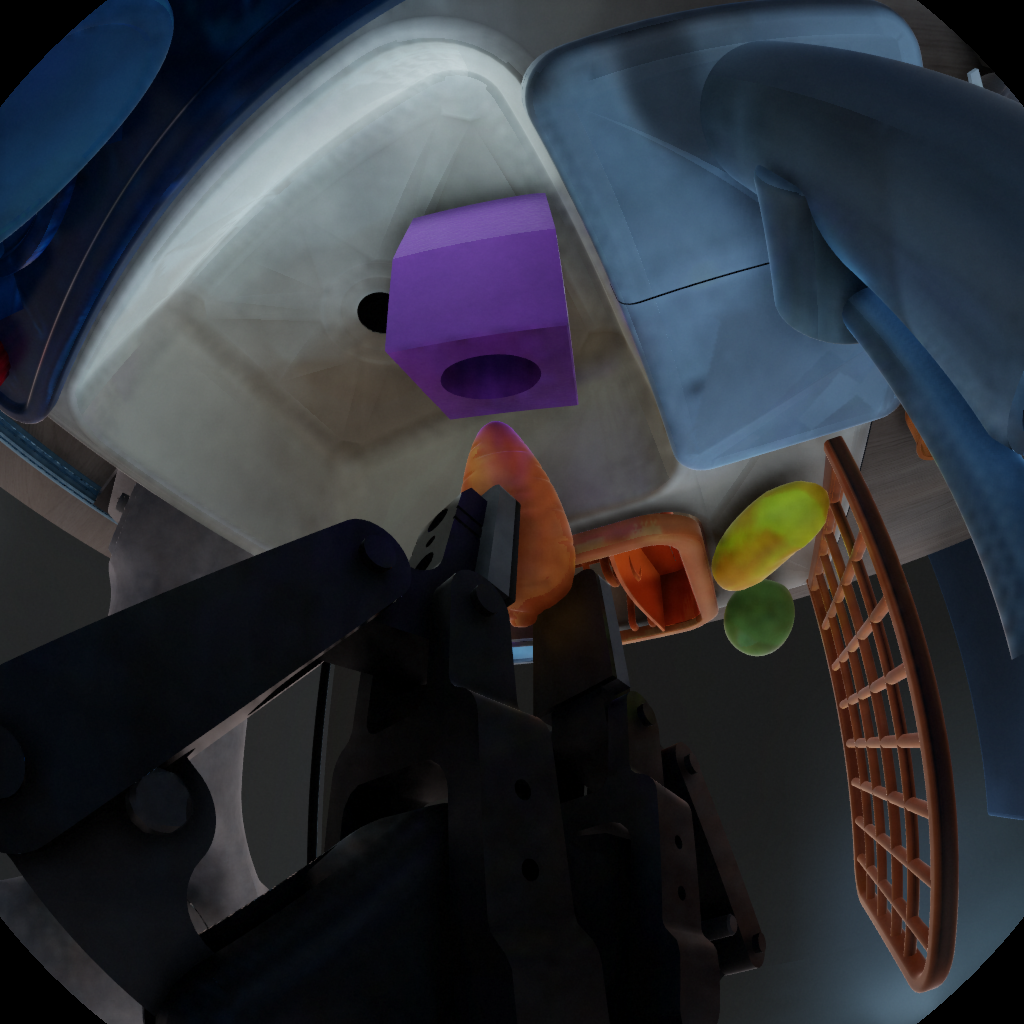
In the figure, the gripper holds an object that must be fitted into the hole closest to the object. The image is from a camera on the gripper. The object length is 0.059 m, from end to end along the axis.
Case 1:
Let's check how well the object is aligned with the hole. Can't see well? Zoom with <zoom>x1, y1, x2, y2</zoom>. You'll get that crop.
<zoom>160, 250, 650, 740</zoom>
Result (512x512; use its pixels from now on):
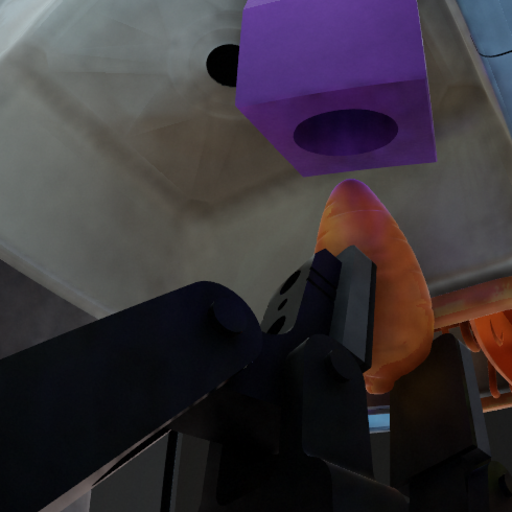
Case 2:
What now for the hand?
Tilt the object's rear end 6° left and 7° away from the camera, pivoting on its leading end. Move the object 0.6 mm left and 17.6 mm toward the camera. Then slide it straight in.
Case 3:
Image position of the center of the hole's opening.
x=346, y=134
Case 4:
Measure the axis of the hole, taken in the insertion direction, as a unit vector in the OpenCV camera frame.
[-0.05, -0.99, 0.15]
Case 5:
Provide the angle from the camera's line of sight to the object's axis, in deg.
63°
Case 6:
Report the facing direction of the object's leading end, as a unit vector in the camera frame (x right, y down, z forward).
[-0.15, -0.95, 0.27]
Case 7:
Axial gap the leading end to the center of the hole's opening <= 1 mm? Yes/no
No
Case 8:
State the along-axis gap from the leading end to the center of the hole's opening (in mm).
6.4 mm
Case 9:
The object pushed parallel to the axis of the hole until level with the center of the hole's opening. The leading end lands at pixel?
x=349, y=160
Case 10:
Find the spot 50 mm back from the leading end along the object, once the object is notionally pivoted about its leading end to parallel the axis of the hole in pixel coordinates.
x=358, y=361
